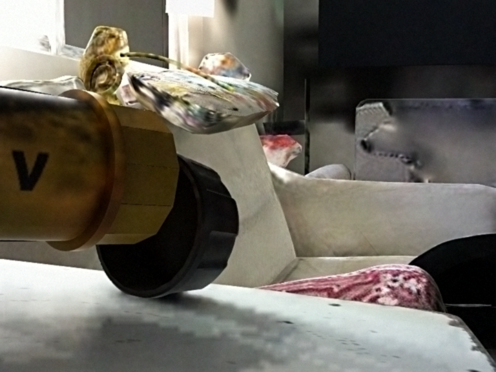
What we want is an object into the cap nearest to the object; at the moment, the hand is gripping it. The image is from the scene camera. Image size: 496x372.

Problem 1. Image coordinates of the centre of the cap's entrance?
(144, 221)
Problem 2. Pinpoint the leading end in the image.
(134, 175)
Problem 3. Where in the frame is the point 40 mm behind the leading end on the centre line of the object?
(24, 166)
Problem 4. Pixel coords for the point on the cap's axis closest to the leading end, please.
(128, 219)
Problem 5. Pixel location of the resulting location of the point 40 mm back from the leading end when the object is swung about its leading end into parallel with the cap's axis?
(35, 154)
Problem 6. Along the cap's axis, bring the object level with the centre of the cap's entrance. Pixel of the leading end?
(150, 178)
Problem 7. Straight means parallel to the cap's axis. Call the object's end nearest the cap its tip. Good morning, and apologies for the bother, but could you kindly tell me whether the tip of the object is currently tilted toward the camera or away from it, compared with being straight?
Toward
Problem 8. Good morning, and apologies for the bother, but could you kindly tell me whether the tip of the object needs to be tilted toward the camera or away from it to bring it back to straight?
Away
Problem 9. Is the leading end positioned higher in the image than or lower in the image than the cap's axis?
Higher
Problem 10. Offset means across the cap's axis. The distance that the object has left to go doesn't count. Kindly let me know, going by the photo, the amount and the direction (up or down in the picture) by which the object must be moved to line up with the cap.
Down, 15.1 mm
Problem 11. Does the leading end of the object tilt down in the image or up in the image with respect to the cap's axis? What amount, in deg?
Up, 6°
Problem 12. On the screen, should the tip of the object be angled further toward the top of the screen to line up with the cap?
No
